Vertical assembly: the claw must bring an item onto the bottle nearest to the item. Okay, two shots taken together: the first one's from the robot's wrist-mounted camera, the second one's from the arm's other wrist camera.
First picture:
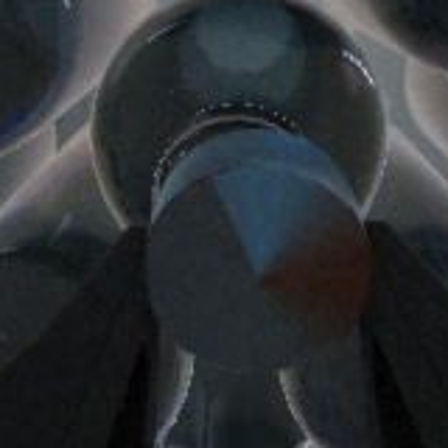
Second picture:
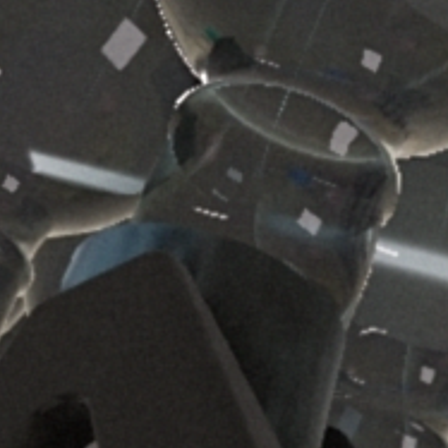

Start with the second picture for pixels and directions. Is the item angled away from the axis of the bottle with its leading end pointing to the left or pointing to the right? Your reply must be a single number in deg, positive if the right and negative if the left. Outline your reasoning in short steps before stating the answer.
Leading end at x=206, y=308
10 mm back along its center line: x=174, y=401
If it were straight, that would be at x=168, y=401
The difference has a component of 5.9 px to the right
At about 10.8 px/mm, that's 5.9 / 10.8 = 0.5 mm
Its back end leans asin(0.5 / 10) = 3° that way, so its leading end points to the left
So: -3
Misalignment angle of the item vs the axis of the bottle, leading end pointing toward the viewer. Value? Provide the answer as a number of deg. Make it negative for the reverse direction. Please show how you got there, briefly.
If it were straight, the item would be seen about 65° from end-on
It's seen about 62° from end-on
Its back end leans 65 - 62 = 3° toward the viewer, so its leading end points away from the viewer
So: -3
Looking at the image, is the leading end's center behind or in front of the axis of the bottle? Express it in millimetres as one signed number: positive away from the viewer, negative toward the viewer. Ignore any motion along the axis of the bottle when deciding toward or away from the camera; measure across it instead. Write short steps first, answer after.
The second picture: leading end at x=206, y=308, bottle at x=231, y=291
The first picture: leading end at x=256, y=225, bottle at x=235, y=214
Let g be the gap along the axis, d the offset away from the second picture's camera, and s the offset to the right in the second picture
s ≈ -1.7 mm
In the second picture it looks 2.5 mm out along the axis: 0.9 g + 0.44 d = 2.5
In the first picture it looks 1.4 mm out along the axis: 0.29 g - 0.63 d + 0.72 s = 1.4
Solving: g = 3.9 mm, d = -2.4 mm
So: -2.4
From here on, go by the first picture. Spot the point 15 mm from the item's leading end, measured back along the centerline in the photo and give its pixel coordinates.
x=257, y=270
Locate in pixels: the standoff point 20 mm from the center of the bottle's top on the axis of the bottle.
x=233, y=262
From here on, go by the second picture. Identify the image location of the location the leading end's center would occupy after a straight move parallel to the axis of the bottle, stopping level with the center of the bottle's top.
x=219, y=274
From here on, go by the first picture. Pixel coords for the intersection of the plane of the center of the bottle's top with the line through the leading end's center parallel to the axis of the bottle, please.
x=256, y=217
